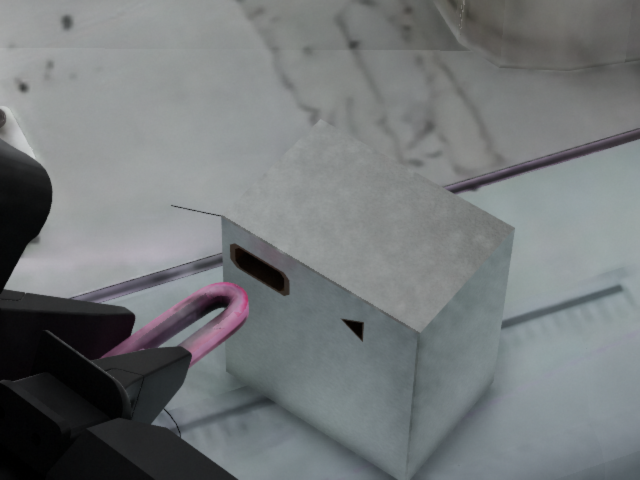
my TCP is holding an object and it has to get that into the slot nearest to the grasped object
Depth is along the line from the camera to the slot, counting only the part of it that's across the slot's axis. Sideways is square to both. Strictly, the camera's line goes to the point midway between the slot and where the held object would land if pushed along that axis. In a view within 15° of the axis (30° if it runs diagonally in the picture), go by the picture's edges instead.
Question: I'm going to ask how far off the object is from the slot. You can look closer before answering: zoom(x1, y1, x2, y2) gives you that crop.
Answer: zoom(120, 230, 330, 440)
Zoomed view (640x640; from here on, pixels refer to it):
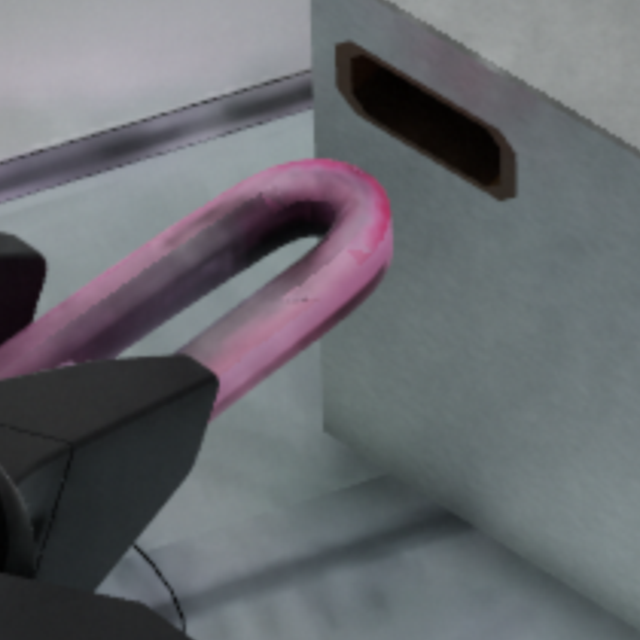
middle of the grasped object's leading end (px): [369, 190]
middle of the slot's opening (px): [425, 121]
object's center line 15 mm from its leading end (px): [253, 278]
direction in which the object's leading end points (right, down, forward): [0.68, -0.52, 0.52]
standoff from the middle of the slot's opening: 8.6 mm
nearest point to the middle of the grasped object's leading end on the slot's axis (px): [367, 179]
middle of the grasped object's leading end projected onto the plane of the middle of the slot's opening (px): [426, 132]

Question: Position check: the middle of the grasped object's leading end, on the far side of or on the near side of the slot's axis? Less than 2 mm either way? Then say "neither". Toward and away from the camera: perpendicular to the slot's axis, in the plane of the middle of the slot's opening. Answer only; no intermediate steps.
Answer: neither

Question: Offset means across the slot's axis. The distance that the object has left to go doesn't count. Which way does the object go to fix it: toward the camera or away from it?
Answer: Toward the camera, 1.3 mm.

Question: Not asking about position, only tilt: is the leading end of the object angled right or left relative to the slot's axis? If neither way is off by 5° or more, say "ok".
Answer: right

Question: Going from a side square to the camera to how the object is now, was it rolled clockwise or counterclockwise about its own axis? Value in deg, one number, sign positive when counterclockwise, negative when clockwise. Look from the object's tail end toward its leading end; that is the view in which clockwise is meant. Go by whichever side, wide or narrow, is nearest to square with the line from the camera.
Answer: 36

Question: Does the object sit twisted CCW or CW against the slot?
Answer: It sits twisted 5° CCW.
